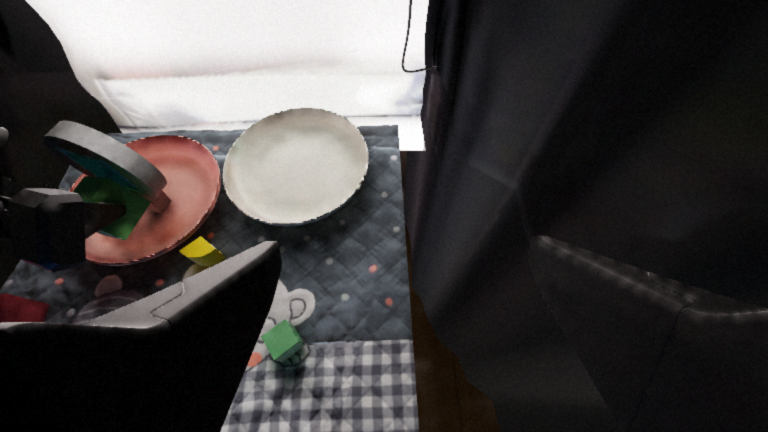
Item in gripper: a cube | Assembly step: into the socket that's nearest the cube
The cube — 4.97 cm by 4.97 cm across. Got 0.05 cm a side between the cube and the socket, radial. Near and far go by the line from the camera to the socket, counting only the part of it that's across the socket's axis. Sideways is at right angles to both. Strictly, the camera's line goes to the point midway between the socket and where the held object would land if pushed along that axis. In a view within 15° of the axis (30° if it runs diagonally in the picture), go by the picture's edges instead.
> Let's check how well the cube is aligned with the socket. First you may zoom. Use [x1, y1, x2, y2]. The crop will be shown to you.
[10, 50, 210, 250]
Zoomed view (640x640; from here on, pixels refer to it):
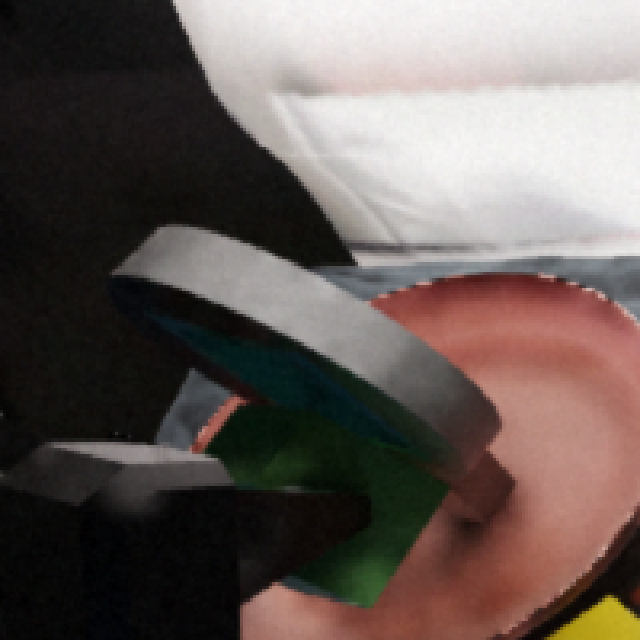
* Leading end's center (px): [348, 445]
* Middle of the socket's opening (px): [298, 391]
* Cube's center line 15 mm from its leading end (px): [322, 481]
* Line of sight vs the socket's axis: 77 degrees
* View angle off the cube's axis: 80 degrees
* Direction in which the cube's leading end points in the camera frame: [0.29, -0.87, 0.39]
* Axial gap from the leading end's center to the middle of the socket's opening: 7 mm
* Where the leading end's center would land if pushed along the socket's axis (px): [361, 430]

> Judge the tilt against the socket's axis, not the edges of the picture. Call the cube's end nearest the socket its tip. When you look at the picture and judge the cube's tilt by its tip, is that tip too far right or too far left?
The tip is too far left.

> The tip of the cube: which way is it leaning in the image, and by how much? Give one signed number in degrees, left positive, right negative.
3°

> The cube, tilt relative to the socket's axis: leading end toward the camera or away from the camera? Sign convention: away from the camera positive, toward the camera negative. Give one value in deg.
-2

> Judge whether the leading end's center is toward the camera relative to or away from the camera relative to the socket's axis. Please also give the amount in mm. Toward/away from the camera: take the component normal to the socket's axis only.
Can't tell exactly from this view: somewhere between 10 mm toward and 9 mm away. I'd look again from closer, or from another side.

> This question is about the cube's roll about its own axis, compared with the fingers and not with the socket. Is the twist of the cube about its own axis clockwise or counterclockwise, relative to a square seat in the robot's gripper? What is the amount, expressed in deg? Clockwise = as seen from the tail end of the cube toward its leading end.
Counterclockwise, 10 degrees

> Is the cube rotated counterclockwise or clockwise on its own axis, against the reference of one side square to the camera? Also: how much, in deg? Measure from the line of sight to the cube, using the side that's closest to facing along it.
Clockwise, 22 degrees

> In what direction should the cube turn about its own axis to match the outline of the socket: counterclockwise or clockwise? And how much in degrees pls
Clockwise, 20 degrees
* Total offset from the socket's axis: 22 mm
